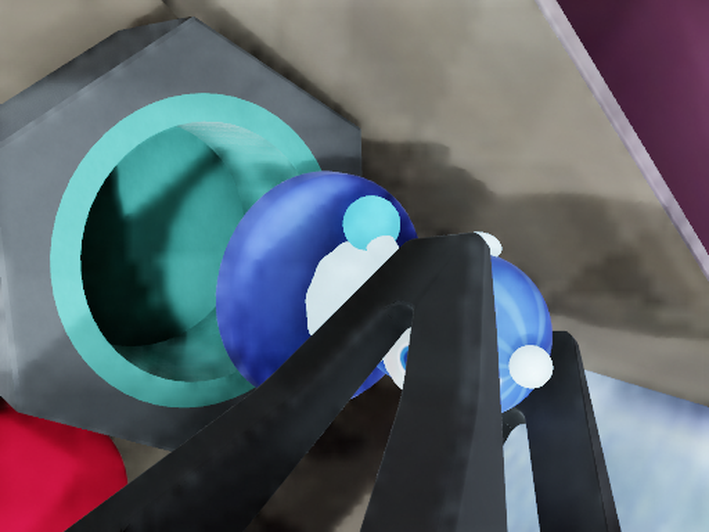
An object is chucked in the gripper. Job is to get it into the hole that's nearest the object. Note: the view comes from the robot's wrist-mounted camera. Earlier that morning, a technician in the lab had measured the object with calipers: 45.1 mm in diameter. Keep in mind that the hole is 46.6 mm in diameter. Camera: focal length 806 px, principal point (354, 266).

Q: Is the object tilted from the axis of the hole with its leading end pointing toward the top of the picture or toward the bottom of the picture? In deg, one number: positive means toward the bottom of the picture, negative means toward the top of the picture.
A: -0.7
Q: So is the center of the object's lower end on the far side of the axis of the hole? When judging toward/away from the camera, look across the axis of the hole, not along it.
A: yes
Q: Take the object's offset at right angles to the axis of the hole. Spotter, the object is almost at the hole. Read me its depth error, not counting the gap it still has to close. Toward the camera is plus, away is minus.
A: -23.4 mm
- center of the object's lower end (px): (318, 287)
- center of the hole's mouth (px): (210, 254)
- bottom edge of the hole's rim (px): (172, 380)
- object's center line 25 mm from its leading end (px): (402, 314)
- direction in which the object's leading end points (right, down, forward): [-0.61, -0.16, 0.77]
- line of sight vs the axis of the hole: 29.4°
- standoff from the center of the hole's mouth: 2.3 mm
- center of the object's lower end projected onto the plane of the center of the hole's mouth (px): (311, 285)
